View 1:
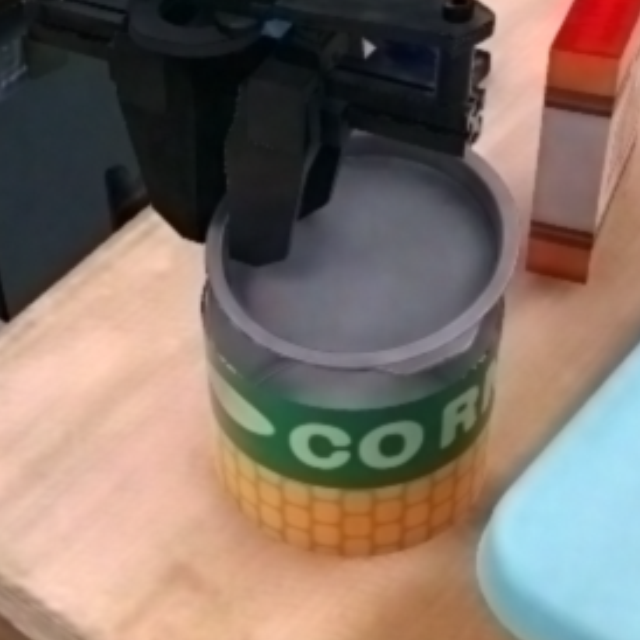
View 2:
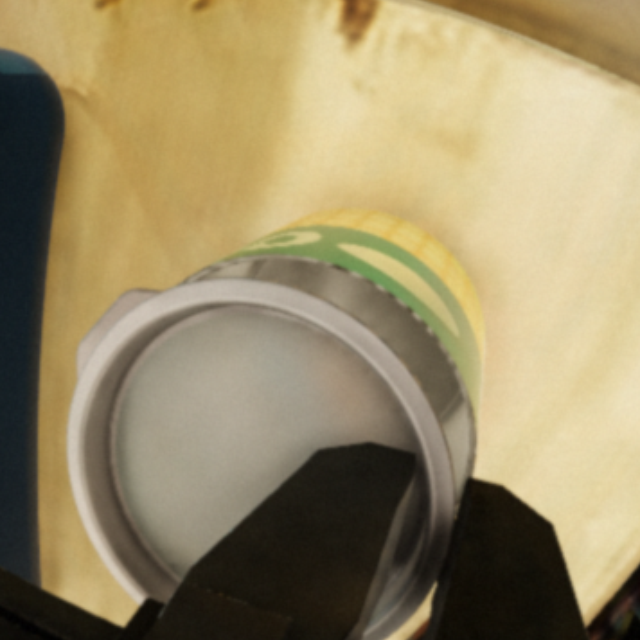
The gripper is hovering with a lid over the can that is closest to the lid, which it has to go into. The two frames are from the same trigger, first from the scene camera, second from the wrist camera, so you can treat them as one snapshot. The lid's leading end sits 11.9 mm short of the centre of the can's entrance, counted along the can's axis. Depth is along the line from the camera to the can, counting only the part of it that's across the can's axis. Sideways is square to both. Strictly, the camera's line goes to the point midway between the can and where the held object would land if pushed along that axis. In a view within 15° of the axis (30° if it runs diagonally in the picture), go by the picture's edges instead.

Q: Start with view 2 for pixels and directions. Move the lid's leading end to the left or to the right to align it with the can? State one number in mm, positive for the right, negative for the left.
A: 0.5
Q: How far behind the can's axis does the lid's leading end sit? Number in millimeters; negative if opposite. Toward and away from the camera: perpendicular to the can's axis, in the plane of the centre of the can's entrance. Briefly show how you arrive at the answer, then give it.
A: View 2: leading end at (258, 477), can at (290, 433)
View 1: leading end at (359, 261), can at (349, 305)
Let g be the gap along the axis, d the offset away from view 2's camera, and s the offset to the right in view 2
s ≈ -0.5 mm
In view 2 it looks 8.9 mm out along the axis: 0.58 g + 0.82 d = 8.9
In view 1 it looks 2.2 mm across the axis (right is positive): 0.75 d - 0.67 s = 2.2
Solving: g = 11.8 mm, d = 2.5 mm
=> 2.5
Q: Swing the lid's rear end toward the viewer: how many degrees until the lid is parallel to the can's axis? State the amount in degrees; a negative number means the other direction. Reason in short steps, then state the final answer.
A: If it were straight, the lid would be seen about 41° from end-on
It's seen about 31° from end-on
Its rear end leans 41 - 31 = 10° toward the viewer, so its leading end points away from the viewer
=> -10
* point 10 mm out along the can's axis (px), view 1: (349, 272)
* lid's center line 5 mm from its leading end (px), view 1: (358, 247)
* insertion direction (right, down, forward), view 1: [0.15, 0.70, 0.69]
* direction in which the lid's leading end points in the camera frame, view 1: [0.24, 0.56, 0.79]
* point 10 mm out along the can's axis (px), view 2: (271, 463)
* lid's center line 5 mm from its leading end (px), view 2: (246, 489)
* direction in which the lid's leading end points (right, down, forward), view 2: [0.29, -0.23, 0.93]
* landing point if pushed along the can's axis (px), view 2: (282, 441)
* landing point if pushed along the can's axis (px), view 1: (359, 301)
